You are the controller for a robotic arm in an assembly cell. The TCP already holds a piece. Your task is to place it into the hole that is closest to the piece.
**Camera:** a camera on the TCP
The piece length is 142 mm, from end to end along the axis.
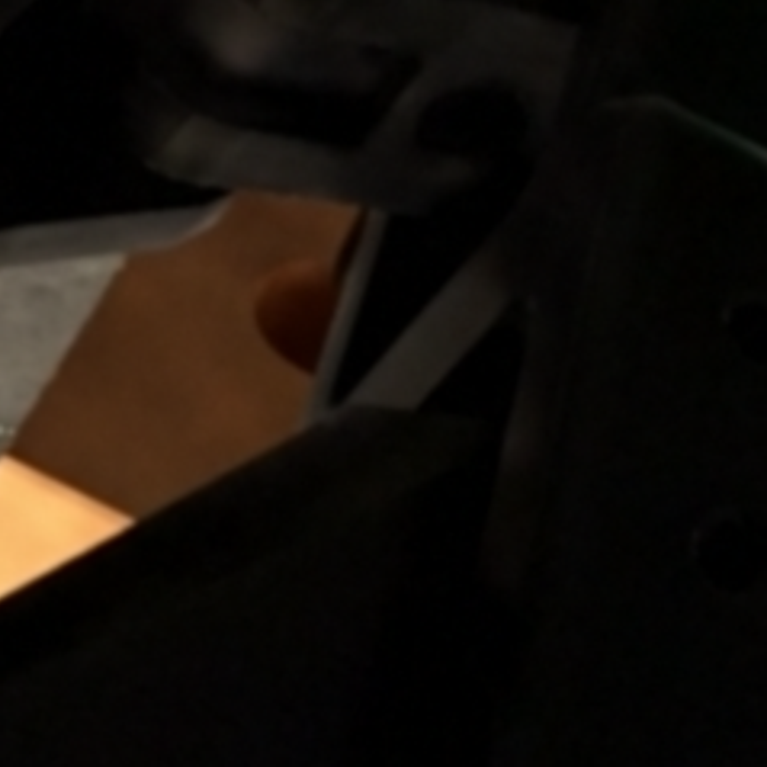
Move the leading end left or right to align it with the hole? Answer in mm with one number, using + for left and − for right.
0.5
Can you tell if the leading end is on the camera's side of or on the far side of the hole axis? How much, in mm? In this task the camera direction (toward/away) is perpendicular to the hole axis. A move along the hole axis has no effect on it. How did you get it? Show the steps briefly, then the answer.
Leading end at (350, 280), hole at (319, 319)
Gap along the axis ≈ 2.5 mm
Pushed straight in, it lands at (339, 298)
Its miss has a component of 28.1 px away from the camera
Scale that way ≈ 9.88 px/mm
Offset = 28.1 / 9.88 = 2.8 mm
Answer: 2.8 mm to the far side
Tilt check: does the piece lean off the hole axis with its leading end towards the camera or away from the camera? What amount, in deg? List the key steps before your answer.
Leading end at (350, 280)
10 mm back along its center line: (407, 217)
If it were straight, that would be at (394, 204)
The difference has a component of 3.8 px towards the camera
At about 9.66 px/mm, that's 3.8 / 9.66 = 0.4 mm
Its rear end leans asin(0.4 / 10) = 2° that way, so its leading end points away from the camera
Answer: 2 degrees away
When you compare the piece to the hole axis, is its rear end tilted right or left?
Right
